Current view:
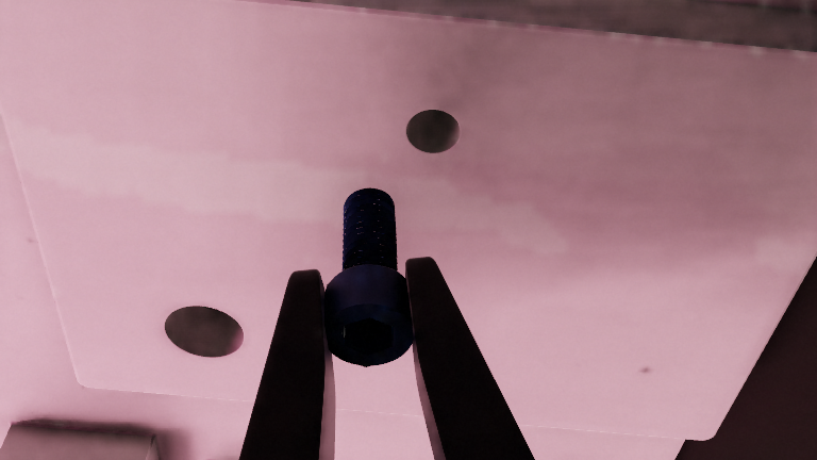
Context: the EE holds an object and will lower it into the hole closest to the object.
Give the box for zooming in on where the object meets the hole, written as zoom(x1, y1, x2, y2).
zoom(250, 60, 580, 390)
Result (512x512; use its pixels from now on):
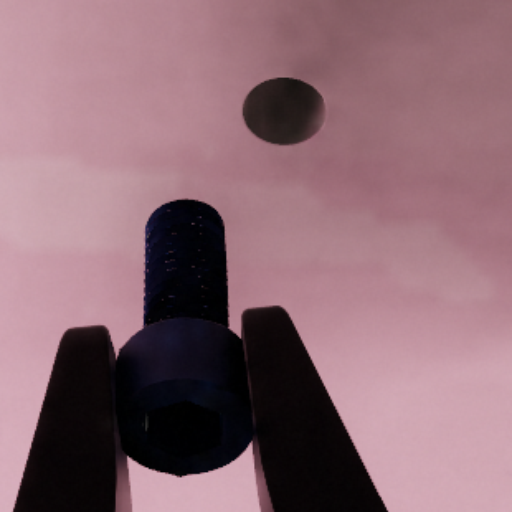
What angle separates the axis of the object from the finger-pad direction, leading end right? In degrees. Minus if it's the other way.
4
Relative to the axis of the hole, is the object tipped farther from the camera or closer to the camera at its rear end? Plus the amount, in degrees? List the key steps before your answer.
Leading end at [184, 226]
20 mm back along its center line: [185, 361]
If it were straight, that would be at [168, 368]
The difference has a component of 7.9 px closer to the camera
At about 7.23 px/mm, that's 7.9 / 7.23 = 1.1 mm
Its rear end leans asin(1.1 / 20) = 3° that way, so its leading end points farther from the camera
Final answer: closer, 3°
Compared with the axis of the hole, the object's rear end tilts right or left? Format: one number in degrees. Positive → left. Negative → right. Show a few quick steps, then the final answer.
Leading end at [184, 226]
20 mm back along its center line: [185, 361]
If it were straight, that would be at [168, 368]
The difference has a component of 16.4 px right
At about 10.71 px/mm, that's 16.4 / 10.71 = 1.5 mm
Its rear end leans asin(1.5 / 20) = 4° that way, so its leading end points left
Final answer: -4
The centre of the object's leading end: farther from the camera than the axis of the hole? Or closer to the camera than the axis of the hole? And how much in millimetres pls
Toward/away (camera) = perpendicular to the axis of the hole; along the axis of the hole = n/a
farther, 4.6 mm
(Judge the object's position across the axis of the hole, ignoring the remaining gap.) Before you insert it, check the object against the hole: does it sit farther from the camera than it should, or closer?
Farther
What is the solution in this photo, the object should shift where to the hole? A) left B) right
B
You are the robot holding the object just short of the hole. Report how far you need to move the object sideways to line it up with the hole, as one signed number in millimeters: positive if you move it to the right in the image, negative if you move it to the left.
+9.7 mm
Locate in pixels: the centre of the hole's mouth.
[284, 112]
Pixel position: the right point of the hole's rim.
[325, 115]
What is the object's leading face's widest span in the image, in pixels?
80 px
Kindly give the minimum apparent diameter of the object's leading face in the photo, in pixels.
62 px
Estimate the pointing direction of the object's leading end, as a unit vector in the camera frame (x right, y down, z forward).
[-0.04, -0.65, 0.76]
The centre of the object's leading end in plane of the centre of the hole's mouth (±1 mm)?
no
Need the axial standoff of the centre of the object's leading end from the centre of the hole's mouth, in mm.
14.9 mm
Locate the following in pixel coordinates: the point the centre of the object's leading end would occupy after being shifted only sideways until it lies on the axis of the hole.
[281, 200]
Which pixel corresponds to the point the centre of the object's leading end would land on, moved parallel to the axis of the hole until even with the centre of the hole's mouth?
[194, 138]
